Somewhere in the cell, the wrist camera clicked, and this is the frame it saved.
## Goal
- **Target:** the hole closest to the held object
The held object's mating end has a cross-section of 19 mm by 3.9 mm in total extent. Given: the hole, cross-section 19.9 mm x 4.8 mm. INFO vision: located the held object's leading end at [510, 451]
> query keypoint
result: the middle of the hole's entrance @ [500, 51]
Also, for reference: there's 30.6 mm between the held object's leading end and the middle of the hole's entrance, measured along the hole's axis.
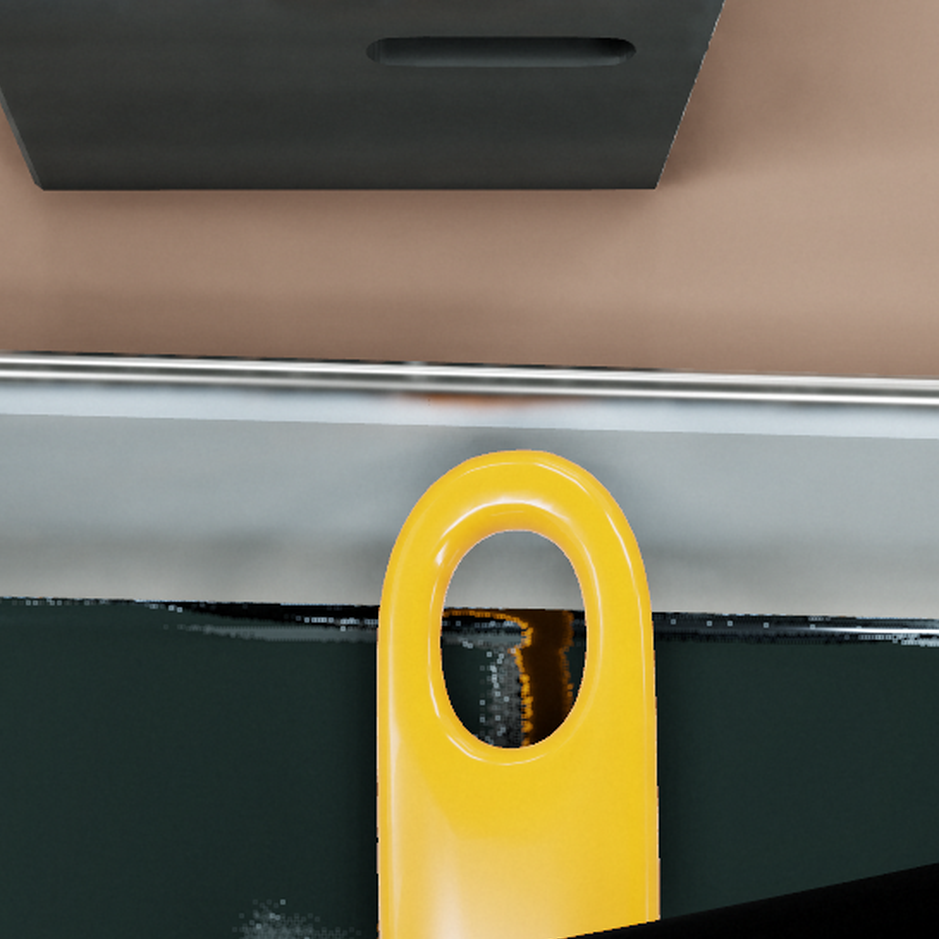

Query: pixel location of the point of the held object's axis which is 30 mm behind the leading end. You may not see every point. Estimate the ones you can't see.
[515, 901]
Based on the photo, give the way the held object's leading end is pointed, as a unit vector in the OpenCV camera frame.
[0.00, -0.96, 0.29]
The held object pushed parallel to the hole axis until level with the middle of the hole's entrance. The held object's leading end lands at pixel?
[500, 46]
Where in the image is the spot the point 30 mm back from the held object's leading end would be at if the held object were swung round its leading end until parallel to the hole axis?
[521, 901]
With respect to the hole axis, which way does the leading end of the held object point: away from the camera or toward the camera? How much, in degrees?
Away, 1°
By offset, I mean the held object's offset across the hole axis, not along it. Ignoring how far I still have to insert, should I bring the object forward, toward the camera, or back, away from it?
I should bring it back.
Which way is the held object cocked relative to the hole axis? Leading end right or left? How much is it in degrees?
Right, 1°
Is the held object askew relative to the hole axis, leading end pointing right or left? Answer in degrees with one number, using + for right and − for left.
1
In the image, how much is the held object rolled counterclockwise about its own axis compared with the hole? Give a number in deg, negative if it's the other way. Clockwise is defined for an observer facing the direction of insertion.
20
